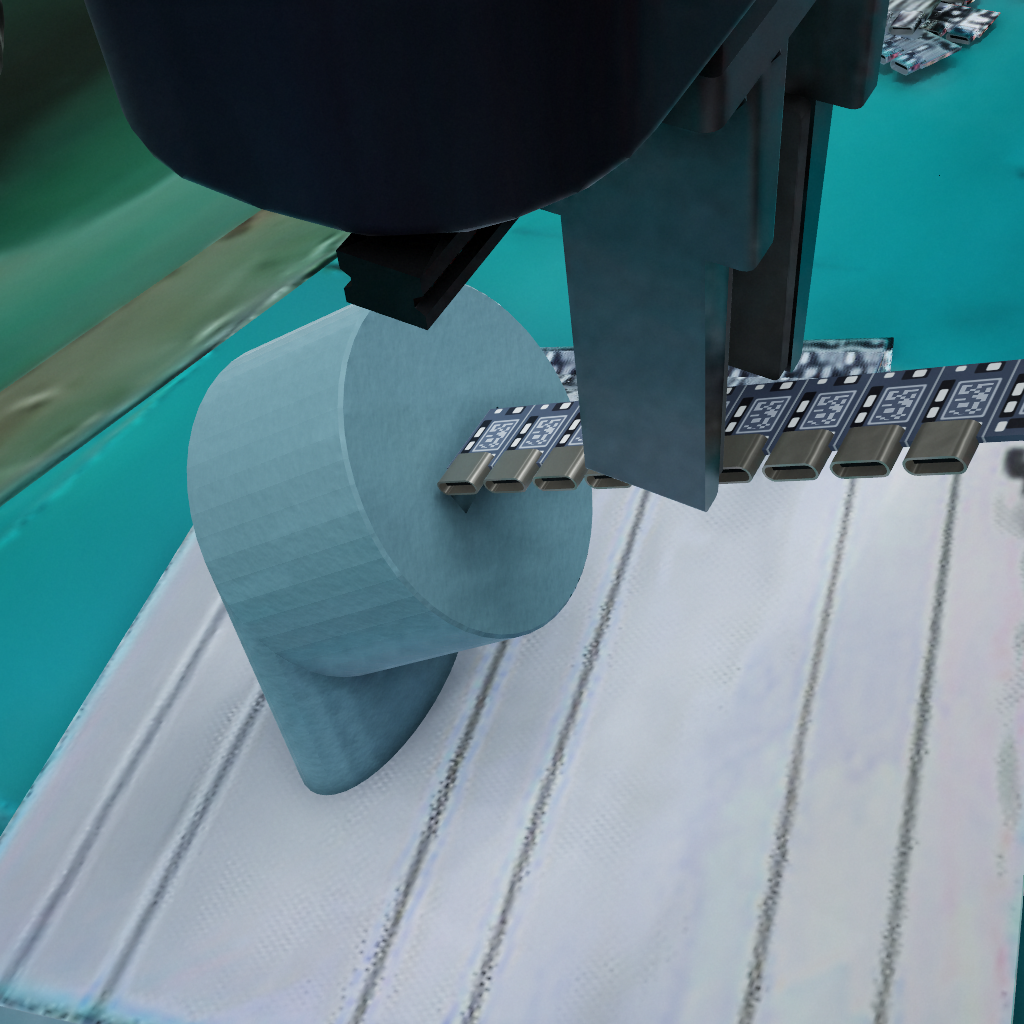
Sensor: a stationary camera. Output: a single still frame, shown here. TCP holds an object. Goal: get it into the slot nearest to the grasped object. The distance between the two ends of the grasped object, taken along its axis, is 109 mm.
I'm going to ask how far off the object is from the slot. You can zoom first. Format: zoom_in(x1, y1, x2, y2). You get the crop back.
zoom_in(290, 170, 770, 650)
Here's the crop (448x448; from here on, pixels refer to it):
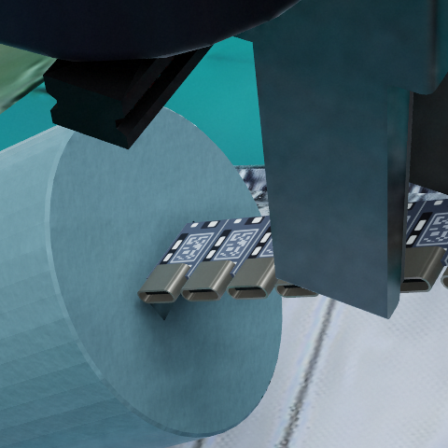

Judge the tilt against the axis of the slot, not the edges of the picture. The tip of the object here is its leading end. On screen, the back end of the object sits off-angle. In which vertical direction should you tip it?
Up

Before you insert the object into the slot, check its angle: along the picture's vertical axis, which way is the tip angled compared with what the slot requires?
Up

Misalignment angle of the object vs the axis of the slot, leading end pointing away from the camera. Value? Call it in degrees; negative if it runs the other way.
+7

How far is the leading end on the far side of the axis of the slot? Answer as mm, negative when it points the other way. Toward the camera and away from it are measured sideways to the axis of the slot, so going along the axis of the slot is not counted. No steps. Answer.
-5.8

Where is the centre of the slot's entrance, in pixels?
(175, 265)

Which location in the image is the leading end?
(161, 260)

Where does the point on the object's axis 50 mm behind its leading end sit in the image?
(381, 242)

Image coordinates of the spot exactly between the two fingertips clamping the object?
(379, 222)

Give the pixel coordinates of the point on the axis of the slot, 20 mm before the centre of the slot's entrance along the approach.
(257, 236)

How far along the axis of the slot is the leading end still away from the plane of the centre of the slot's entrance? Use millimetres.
1.9 mm

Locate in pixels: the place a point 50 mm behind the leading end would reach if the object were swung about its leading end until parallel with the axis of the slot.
(386, 181)

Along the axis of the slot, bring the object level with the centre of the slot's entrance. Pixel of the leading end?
(154, 263)
